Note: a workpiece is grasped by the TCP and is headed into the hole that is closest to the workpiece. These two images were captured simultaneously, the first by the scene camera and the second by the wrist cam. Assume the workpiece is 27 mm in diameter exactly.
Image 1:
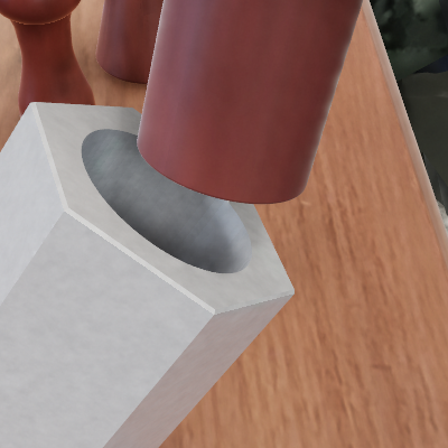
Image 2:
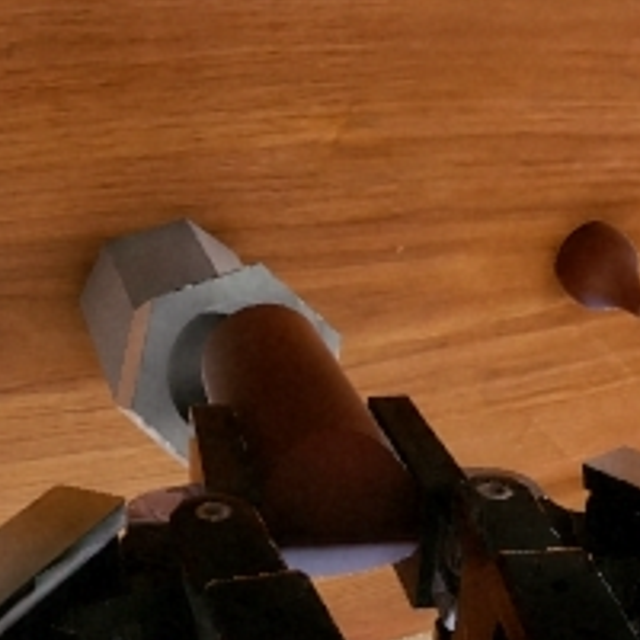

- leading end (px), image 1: (222, 162)
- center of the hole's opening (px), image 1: (170, 199)
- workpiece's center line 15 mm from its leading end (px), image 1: (246, 67)
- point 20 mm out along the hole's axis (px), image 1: (242, 103)
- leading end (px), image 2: (263, 362)
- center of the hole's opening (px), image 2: (238, 373)
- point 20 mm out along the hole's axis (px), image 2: (258, 372)
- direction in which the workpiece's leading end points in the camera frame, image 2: [0.01, -0.25, 0.97]
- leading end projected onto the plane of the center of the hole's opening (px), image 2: (251, 363)
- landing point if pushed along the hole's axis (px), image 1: (181, 216)
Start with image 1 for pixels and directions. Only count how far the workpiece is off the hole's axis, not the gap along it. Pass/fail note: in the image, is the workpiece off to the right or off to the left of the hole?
Off to the right
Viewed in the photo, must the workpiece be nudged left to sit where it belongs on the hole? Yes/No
Yes
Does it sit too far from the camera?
No.
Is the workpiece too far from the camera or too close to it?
Too close to the camera, by 2.2 mm.
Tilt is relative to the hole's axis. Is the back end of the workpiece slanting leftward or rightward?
It slants leftward.
